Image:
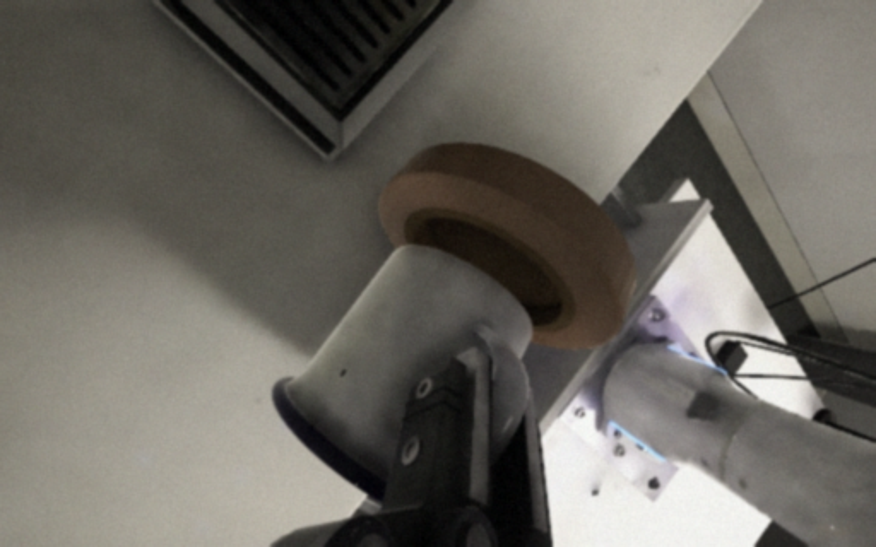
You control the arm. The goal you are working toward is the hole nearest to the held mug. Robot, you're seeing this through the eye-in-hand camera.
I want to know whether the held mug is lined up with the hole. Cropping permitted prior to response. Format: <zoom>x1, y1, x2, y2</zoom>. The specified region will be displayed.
<zoom>180, 50, 600, 470</zoom>
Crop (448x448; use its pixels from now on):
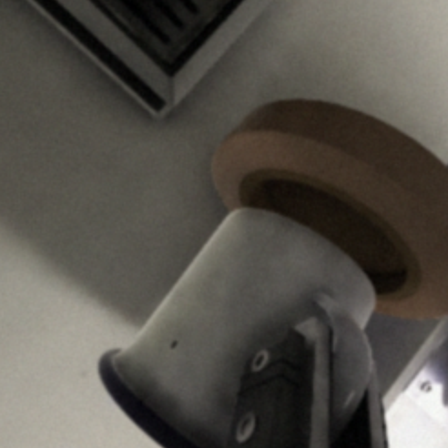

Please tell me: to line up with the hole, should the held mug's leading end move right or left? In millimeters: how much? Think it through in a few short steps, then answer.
Leading end at [300, 257], hole at [319, 243]
Gap along the axis ≈ 8.7 mm
Pushed straight in, it lands at [309, 243]
Its miss has a component of 8.0 px left
Scale that way ≈ 2.06 px/mm
Offset = 8.0 / 2.06 = 3.9 mm
Final answer: 3.9 mm right

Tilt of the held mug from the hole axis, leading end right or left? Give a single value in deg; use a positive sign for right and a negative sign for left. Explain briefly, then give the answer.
Leading end at [300, 257]
50 mm back along its center line: [243, 349]
If it were straight, that would be at [241, 347]
The difference has a component of 2.7 px right
At about 2.31 px/mm, that's 2.7 / 2.31 = 1.2 mm
Its rear end leans asin(1.2 / 50) = 1° that way, so its leading end points left
Final answer: -1

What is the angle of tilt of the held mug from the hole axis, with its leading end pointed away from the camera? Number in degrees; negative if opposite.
-2

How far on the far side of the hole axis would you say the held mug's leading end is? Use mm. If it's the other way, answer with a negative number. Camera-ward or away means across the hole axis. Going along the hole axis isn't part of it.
6.9
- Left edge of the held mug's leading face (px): [235, 217]
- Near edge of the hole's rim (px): [347, 203]
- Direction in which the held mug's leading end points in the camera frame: [0.53, -0.79, 0.32]
